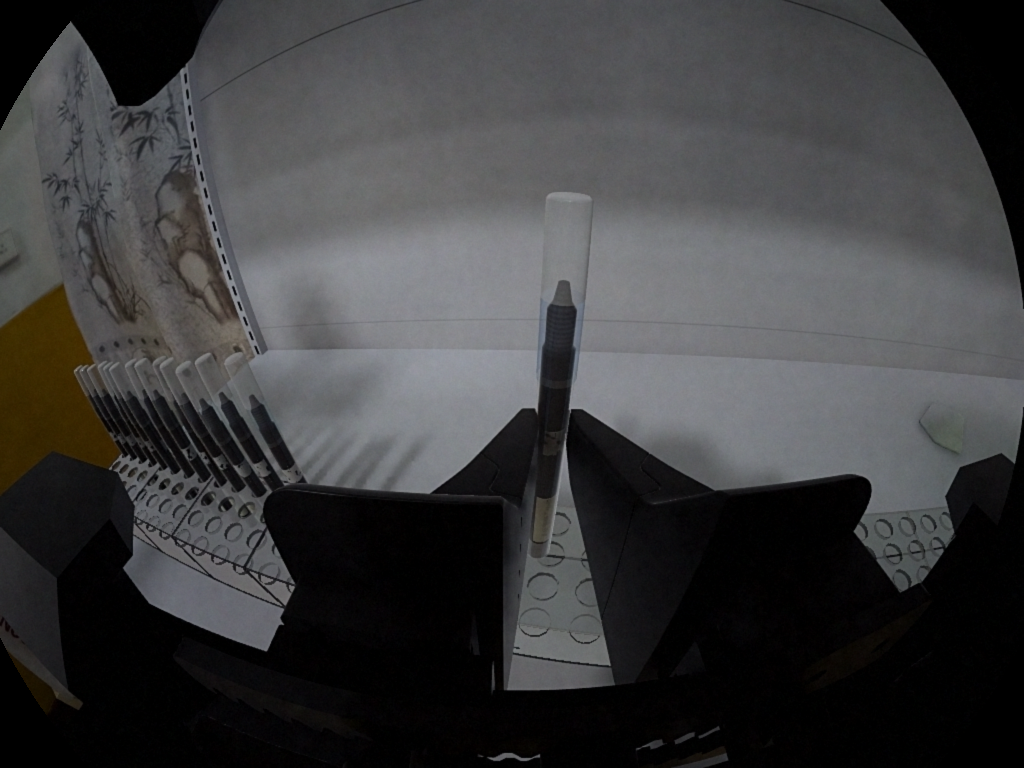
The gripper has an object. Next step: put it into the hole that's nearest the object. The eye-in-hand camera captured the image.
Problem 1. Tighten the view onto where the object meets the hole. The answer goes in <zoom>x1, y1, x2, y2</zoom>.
<zoom>490, 490, 590, 590</zoom>
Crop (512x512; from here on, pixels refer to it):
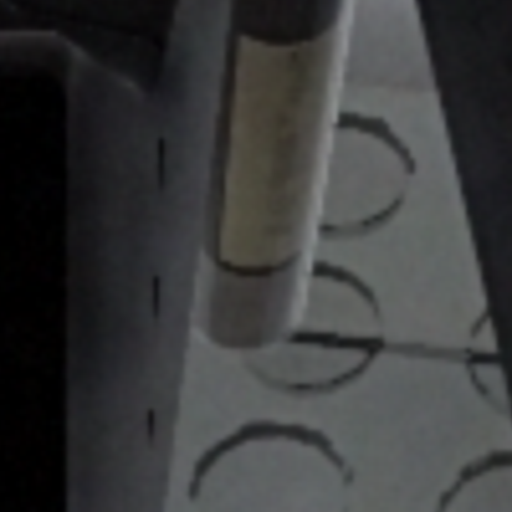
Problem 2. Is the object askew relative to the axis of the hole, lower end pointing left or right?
Left
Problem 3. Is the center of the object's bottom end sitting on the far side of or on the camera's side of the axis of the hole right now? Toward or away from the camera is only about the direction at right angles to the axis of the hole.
Far side
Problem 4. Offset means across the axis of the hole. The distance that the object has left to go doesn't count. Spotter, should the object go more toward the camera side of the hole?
Yes
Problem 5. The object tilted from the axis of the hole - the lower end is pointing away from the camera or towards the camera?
Away
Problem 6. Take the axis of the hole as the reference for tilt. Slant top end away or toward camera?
away
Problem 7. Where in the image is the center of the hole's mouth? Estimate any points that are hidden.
[308, 323]
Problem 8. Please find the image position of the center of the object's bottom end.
[243, 305]
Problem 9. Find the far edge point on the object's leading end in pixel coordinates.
[239, 255]
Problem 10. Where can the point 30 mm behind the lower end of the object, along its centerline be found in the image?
[269, 91]
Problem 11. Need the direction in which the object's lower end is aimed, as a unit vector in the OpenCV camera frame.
[-0.01, 0.81, 0.59]
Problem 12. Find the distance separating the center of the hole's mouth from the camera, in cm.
16.6 cm
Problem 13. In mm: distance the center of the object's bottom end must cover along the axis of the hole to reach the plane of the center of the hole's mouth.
1.9 mm
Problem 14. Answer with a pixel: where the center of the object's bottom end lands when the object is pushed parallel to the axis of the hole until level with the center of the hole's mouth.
[244, 317]
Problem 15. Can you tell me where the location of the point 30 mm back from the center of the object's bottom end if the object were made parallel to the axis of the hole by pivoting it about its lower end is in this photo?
[218, 83]
